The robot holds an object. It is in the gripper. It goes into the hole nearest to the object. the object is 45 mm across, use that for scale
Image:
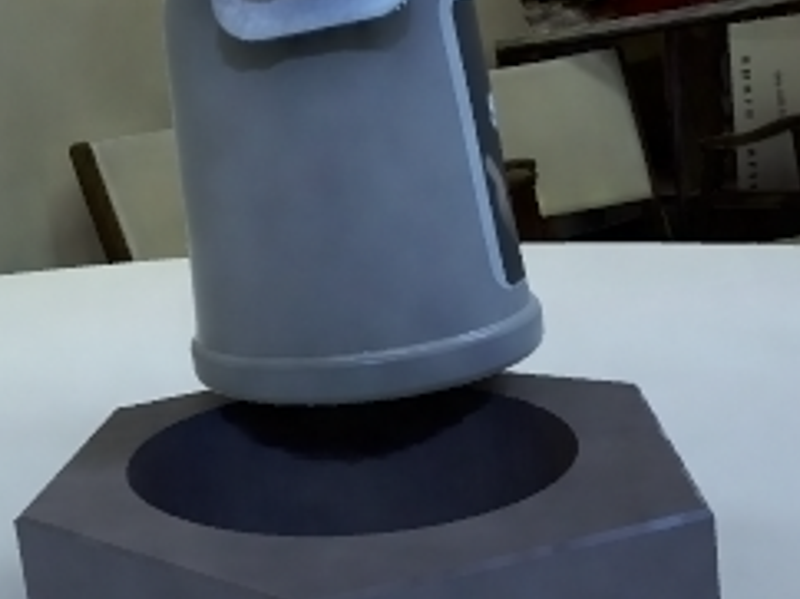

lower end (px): [361, 355]
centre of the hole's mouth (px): [338, 446]
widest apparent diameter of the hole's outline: 451 px
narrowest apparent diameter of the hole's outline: 151 px
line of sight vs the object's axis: 75°
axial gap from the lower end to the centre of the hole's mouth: 4 mm
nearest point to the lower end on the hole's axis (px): [334, 410]
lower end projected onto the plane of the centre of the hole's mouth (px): [365, 386]
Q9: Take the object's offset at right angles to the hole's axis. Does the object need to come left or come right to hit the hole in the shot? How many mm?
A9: Left, 4 mm
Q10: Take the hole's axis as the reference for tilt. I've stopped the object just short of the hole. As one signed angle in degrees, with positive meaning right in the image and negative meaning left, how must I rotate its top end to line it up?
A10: 2°
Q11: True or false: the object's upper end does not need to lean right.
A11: false
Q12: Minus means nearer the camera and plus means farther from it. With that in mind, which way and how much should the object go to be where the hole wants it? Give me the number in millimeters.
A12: -23 mm
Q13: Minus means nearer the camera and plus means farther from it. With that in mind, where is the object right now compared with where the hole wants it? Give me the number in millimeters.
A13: +23 mm
